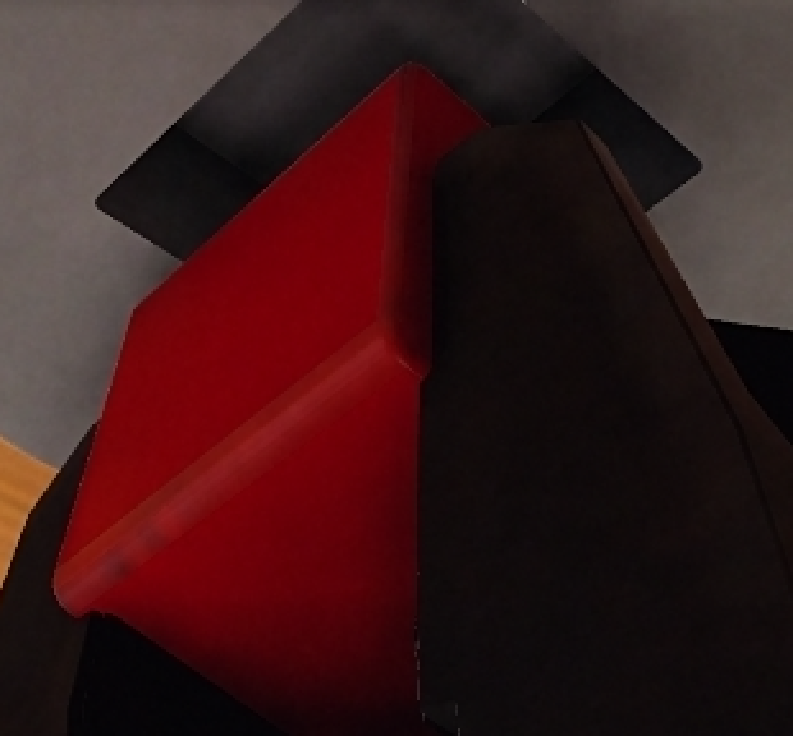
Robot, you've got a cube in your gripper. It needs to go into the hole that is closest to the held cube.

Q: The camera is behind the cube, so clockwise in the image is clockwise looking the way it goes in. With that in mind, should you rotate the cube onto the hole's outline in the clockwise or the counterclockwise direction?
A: Rotate it in the clockwise direction.
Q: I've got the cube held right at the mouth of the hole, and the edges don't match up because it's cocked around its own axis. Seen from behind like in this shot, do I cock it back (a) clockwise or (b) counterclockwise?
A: a
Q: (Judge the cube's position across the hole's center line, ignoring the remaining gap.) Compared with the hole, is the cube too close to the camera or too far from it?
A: Too far
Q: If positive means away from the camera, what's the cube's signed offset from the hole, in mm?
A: +5.3 mm
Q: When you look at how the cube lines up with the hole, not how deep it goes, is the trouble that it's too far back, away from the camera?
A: Yes
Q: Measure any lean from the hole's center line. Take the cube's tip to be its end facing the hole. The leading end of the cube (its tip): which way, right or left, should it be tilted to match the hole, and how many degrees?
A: Left, 10.0°
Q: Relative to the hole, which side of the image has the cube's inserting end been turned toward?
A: Right
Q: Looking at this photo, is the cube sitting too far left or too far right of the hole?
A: It's sitting too far left.
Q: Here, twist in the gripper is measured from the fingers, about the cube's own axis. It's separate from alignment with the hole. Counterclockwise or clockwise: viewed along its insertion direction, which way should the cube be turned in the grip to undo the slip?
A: It should be turned clockwise in the grip.
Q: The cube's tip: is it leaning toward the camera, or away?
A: away
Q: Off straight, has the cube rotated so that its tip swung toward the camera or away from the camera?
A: Away from the camera
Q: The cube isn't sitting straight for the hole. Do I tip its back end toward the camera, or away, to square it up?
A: Away
